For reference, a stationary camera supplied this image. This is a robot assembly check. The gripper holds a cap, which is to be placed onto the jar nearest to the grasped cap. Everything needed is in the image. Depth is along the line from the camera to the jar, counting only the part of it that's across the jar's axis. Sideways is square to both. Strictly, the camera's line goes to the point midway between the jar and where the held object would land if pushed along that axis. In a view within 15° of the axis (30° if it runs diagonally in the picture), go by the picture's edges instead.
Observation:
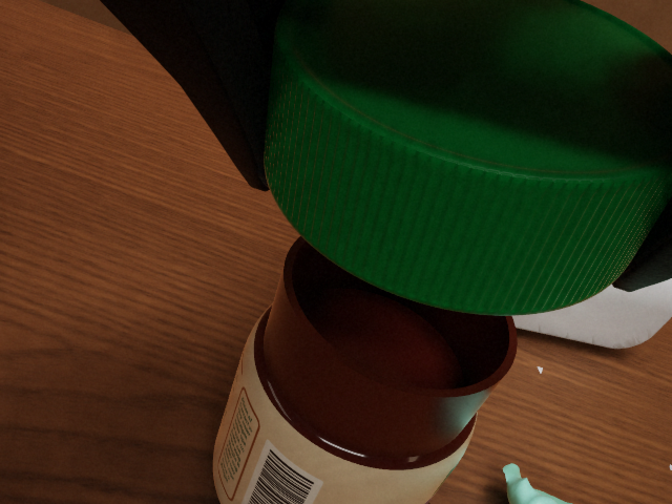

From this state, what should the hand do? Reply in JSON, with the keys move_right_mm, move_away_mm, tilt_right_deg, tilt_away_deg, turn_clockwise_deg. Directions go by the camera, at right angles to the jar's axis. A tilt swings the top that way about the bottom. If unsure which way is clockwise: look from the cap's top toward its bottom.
{"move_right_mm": 2.6, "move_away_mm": 12.6, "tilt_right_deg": 6, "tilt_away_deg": 9, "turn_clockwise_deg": 0}
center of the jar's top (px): [402, 295]
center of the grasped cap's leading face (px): [449, 171]
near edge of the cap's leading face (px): [391, 295]
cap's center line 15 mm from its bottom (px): [473, 99]
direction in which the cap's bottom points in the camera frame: [-0.13, 0.70, 0.70]
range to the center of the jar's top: 14.5 cm
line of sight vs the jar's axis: 52°
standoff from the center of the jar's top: 40 mm
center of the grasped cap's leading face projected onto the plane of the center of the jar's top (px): [377, 321]
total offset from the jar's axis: 13 mm
